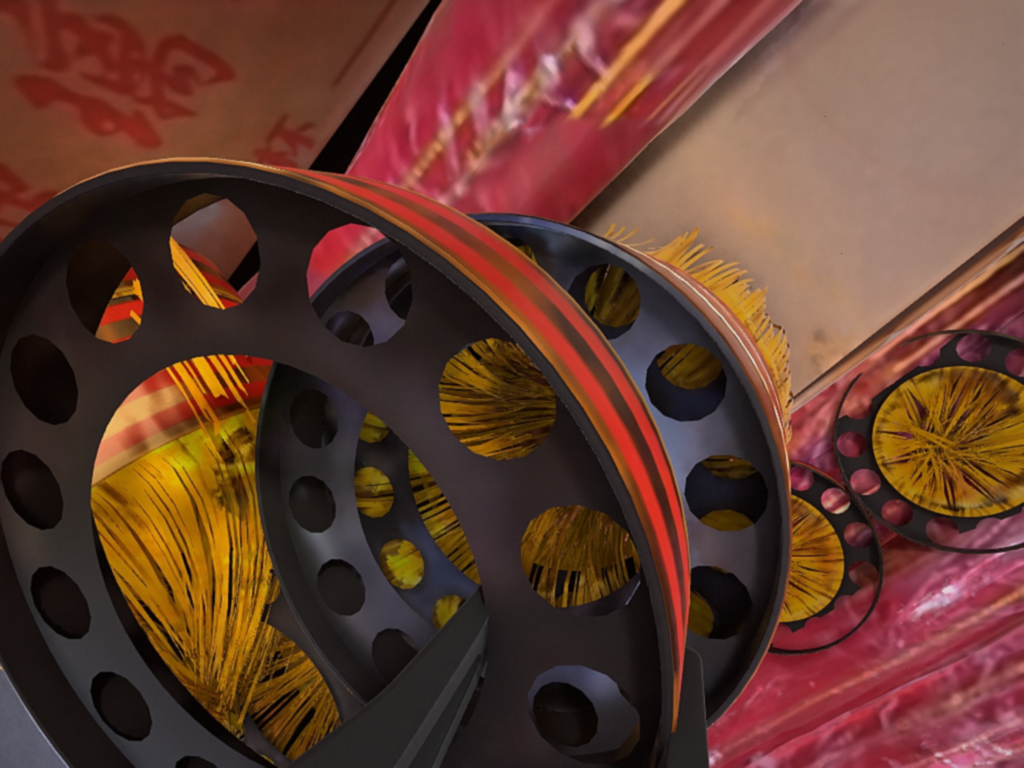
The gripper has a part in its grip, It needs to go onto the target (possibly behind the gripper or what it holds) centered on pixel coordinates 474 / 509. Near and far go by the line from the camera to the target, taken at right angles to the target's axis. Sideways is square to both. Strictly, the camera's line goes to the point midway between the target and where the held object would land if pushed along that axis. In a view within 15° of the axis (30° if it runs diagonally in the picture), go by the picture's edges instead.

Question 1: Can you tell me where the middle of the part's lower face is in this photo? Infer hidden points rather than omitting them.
[331, 536]
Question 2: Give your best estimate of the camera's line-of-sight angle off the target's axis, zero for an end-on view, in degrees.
32.0°
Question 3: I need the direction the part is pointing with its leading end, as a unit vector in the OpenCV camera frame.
[0.33, -0.24, 0.91]
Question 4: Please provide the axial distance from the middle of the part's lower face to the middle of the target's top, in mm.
38.2 mm
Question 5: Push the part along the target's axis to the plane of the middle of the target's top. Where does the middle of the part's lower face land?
[415, 492]
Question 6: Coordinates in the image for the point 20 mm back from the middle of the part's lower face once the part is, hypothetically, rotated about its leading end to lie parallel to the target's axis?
[269, 569]
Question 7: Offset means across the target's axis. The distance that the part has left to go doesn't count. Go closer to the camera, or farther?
Closer.
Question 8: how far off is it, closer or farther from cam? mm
farther, 14.5 mm
